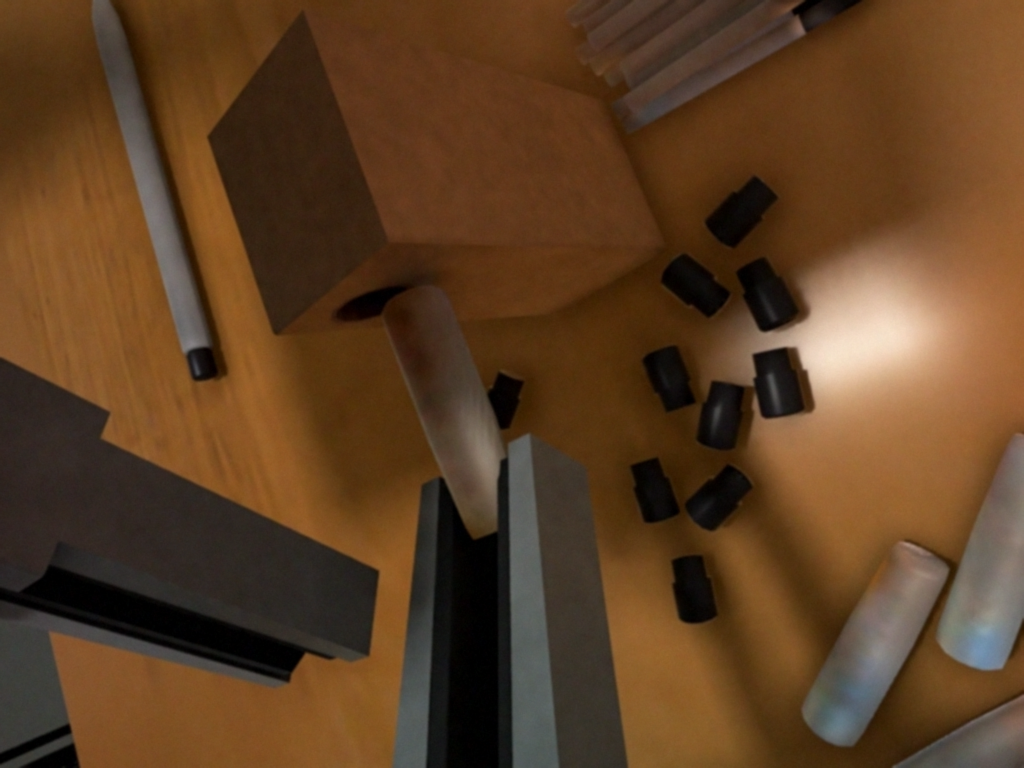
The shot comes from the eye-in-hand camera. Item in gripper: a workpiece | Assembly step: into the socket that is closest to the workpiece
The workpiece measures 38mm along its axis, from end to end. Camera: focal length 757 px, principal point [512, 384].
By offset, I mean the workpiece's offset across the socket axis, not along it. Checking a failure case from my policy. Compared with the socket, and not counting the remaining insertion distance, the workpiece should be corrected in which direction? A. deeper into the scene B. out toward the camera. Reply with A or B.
A
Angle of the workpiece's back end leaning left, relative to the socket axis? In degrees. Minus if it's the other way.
-1.1
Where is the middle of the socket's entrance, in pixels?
[374, 304]
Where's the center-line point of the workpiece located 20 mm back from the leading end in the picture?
[457, 416]
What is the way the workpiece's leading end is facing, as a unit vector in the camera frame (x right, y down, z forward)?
[-0.37, -0.92, 0.14]
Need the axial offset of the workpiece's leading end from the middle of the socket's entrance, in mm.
1.0
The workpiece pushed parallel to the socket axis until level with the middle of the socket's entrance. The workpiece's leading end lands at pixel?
[408, 291]
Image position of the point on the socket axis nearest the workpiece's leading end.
[376, 310]
